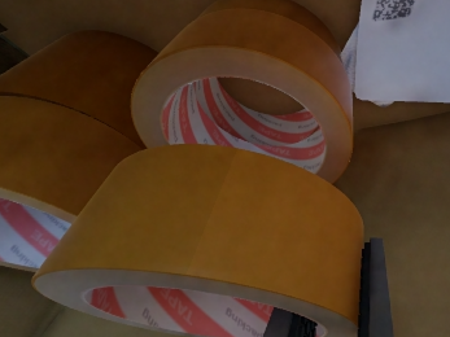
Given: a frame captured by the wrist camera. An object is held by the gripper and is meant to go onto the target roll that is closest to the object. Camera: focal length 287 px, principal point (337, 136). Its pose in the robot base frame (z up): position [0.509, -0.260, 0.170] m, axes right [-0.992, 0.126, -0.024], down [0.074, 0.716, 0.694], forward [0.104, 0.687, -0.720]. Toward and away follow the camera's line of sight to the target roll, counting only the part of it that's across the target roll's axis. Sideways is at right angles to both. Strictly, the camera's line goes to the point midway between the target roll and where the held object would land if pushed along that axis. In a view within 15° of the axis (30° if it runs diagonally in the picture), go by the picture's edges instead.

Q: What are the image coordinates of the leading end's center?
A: (243, 222)

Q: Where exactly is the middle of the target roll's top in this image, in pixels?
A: (246, 144)

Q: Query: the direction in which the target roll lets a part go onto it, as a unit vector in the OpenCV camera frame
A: [0.02, -0.69, 0.72]

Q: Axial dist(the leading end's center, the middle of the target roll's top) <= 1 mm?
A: No

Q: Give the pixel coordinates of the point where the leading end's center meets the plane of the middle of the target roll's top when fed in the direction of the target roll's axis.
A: (261, 160)

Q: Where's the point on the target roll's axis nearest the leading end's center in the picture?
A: (224, 207)

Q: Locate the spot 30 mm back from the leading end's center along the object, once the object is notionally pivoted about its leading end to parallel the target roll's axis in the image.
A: (221, 301)

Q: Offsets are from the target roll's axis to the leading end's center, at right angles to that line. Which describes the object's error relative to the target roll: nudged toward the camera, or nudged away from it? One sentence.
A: It's nudged away from the camera.

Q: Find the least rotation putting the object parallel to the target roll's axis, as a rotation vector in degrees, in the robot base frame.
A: [2, -3, 0]

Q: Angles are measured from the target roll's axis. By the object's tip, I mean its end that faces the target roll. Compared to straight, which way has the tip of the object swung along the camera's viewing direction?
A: Toward the camera

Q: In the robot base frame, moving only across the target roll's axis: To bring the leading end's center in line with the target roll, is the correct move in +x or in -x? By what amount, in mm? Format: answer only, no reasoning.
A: +x, 3.5 mm

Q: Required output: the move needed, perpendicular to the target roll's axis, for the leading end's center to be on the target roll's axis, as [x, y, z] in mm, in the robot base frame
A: [3.5, -11.8, 0.0]

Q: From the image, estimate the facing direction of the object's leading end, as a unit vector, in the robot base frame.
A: [-0.05, -0.04, -1.00]
